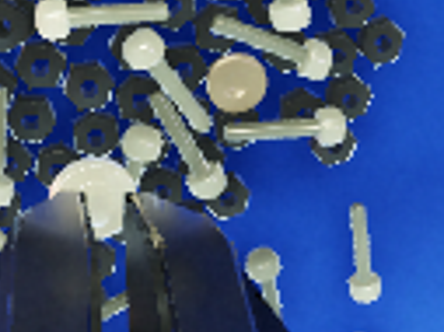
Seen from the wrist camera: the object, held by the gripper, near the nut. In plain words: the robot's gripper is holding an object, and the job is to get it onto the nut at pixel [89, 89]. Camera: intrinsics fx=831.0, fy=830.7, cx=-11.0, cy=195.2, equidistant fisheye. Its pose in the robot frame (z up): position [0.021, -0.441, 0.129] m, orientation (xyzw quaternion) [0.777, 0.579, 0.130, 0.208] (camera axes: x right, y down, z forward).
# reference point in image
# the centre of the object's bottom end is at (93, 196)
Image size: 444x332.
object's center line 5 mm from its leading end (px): (95, 214)
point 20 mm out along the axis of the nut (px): (99, 140)
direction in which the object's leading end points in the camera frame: [0.05, -0.46, 0.89]
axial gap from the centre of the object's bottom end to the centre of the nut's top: 26.3 mm
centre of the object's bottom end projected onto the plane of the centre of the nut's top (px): (81, 119)

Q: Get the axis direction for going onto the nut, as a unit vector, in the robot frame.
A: [0.00, 0.00, -1.00]

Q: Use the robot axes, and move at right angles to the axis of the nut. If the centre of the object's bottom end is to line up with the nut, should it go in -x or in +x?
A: -x

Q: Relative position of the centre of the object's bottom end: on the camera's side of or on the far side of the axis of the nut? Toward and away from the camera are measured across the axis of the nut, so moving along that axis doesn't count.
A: far side

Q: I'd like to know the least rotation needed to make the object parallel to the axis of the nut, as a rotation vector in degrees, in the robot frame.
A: [0, 1, 0]

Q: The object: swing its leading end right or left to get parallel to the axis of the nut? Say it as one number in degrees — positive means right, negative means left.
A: 0

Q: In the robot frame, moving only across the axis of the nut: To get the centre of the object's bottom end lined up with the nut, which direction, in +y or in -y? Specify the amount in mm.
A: +y, 2.6 mm
